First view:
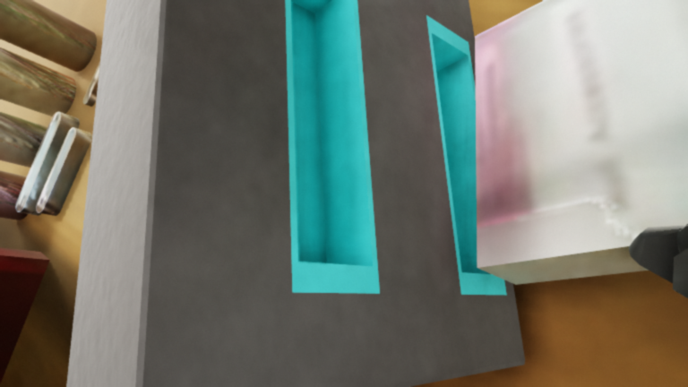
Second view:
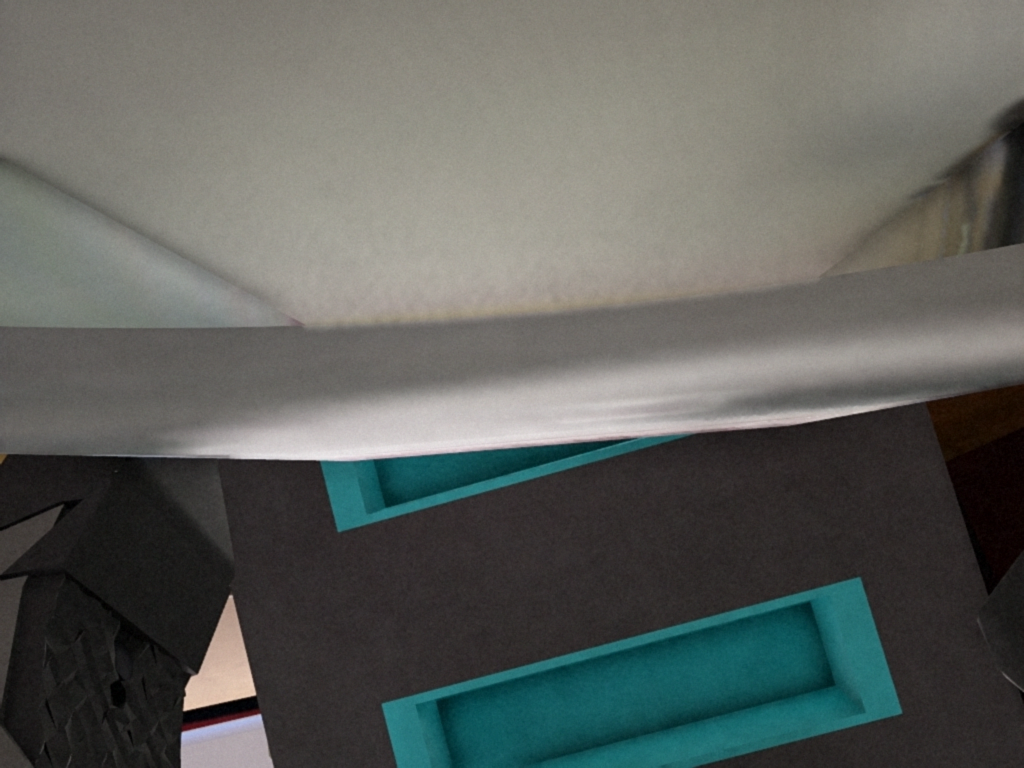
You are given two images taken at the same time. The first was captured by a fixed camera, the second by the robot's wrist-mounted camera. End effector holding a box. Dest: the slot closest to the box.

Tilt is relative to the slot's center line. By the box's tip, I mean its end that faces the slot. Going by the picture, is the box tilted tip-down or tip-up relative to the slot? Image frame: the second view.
tip-down

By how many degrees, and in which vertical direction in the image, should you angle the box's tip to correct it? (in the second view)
1.6° up

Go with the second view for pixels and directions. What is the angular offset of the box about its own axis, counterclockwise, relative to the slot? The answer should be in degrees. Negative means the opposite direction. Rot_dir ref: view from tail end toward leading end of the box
-10.8

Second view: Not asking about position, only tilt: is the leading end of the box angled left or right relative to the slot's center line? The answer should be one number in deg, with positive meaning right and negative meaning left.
-1.3

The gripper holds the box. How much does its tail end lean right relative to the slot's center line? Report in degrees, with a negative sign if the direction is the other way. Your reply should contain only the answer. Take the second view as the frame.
1.3

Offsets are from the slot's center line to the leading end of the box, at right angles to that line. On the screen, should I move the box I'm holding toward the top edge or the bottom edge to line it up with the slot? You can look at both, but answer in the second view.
bottom

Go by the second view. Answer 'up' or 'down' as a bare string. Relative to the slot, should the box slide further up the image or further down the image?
down
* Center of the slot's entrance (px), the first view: (465, 150)
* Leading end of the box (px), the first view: (494, 153)
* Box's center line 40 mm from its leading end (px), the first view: (657, 104)
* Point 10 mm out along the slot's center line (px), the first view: (496, 139)
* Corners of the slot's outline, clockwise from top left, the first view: (431, 32), (468, 55), (501, 275), (461, 272)
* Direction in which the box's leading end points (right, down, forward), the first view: [-0.69, 0.21, 0.69]
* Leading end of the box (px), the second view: (562, 385)
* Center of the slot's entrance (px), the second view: (551, 404)
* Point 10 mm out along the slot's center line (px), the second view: (549, 401)
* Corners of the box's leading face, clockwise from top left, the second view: (344, 346), (775, 309), (789, 425), (351, 460)
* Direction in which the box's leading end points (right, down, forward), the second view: [0.04, 0.10, 0.99]
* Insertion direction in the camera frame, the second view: [0.07, 0.07, 1.00]
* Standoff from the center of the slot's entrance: 7.7 mm
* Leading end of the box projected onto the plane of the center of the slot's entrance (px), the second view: (563, 388)
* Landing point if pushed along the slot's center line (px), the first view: (470, 161)
